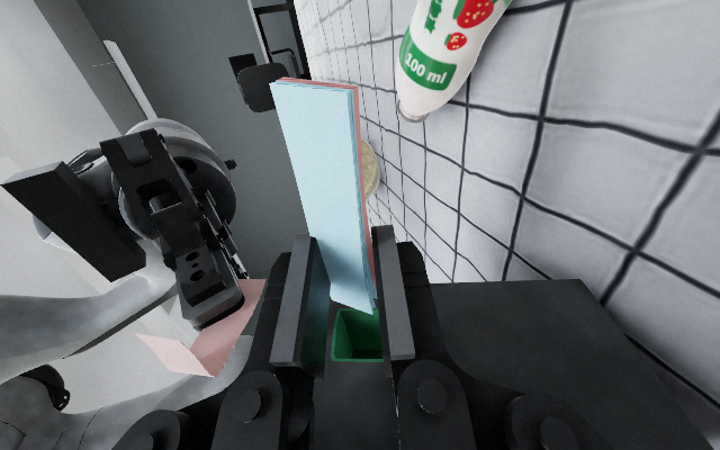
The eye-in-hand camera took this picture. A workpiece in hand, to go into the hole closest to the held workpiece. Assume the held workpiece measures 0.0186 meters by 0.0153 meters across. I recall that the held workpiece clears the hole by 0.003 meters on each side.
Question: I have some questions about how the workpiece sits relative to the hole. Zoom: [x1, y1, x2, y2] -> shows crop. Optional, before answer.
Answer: [160, 90, 510, 440]
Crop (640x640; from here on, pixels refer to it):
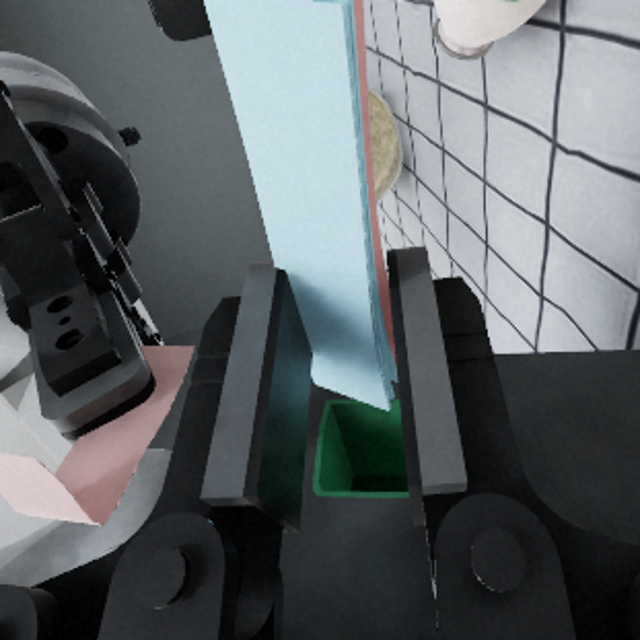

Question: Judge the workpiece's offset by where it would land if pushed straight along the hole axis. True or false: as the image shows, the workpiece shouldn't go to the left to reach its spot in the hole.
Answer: False

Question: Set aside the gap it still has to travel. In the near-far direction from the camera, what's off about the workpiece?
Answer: It's too far from the camera.

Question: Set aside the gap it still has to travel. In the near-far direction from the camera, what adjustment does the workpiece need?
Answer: Move it nearer the camera.

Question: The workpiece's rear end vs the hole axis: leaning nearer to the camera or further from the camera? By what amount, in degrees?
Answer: 9 deg nearer

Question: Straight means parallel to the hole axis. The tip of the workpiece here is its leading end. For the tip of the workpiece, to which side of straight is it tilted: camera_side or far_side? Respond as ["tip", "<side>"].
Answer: ["tip", "far_side"]

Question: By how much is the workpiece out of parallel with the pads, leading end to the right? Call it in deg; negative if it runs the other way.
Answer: 0

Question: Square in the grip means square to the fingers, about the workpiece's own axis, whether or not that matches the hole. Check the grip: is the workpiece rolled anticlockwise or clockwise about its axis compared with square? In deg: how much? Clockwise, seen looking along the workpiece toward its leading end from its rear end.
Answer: 25 deg clockwise

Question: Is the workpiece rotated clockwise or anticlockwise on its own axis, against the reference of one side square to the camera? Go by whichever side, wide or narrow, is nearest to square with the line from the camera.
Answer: Clockwise

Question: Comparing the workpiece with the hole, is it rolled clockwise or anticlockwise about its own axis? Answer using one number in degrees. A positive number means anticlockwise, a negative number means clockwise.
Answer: -20

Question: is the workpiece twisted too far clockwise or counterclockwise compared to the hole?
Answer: clockwise
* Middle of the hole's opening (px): (373, 444)
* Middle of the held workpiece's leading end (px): (363, 365)
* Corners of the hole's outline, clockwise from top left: (327, 404), (424, 402), (427, 492), (314, 491)
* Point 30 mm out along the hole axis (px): (353, 364)
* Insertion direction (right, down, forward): [0.13, 0.78, 0.61]
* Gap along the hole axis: 0.020 m
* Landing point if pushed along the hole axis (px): (375, 415)
